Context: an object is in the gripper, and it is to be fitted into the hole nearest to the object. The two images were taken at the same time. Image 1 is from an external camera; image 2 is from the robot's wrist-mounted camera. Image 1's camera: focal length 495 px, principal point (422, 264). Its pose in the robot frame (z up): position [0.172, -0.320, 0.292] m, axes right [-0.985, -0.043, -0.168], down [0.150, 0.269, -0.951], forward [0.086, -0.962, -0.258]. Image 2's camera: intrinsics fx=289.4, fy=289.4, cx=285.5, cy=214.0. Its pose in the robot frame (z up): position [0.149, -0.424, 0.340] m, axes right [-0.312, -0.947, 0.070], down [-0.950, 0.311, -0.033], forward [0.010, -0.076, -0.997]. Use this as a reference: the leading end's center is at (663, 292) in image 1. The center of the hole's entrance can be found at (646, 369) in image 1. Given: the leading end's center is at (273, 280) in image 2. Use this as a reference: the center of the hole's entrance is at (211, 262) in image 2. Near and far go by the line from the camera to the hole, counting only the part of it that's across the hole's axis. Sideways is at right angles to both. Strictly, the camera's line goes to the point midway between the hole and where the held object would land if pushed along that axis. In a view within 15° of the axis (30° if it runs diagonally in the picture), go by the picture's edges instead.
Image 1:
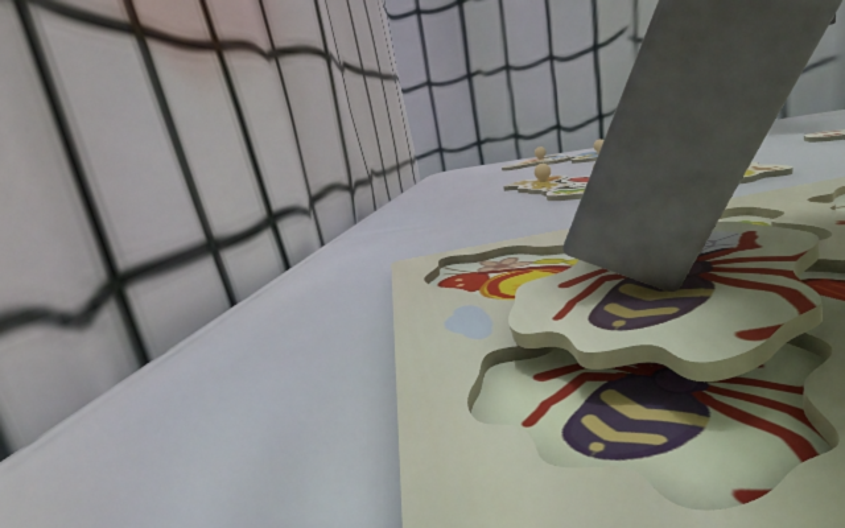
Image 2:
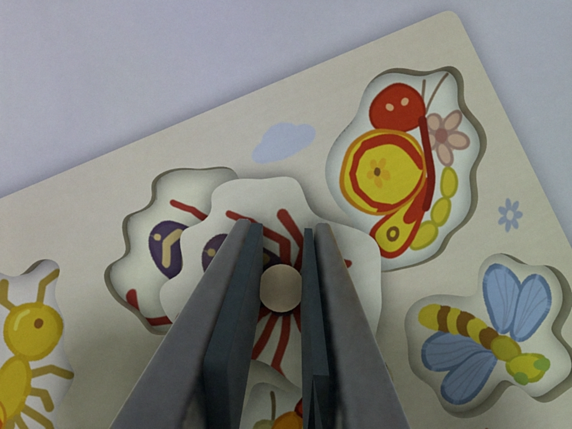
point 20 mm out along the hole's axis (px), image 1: (640, 266)
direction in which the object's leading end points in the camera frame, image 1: [0.29, 0.92, 0.28]
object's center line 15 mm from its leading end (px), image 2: (270, 285)
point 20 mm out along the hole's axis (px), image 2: (197, 272)
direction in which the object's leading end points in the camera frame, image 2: [0.00, 0.14, 0.99]
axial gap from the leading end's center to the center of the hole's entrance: 7.6 mm
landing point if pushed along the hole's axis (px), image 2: (272, 276)
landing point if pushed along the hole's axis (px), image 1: (665, 324)

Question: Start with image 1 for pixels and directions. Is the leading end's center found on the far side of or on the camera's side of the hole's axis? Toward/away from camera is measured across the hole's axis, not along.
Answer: far side

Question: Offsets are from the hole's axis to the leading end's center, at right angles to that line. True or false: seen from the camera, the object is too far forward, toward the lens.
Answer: False

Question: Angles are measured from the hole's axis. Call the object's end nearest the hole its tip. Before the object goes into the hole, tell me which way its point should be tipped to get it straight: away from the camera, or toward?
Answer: Toward

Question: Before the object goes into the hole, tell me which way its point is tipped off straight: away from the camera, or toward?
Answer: Away

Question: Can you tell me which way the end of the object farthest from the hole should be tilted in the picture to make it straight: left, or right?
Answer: Right

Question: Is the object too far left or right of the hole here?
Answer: right

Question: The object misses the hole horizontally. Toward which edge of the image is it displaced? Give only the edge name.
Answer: right
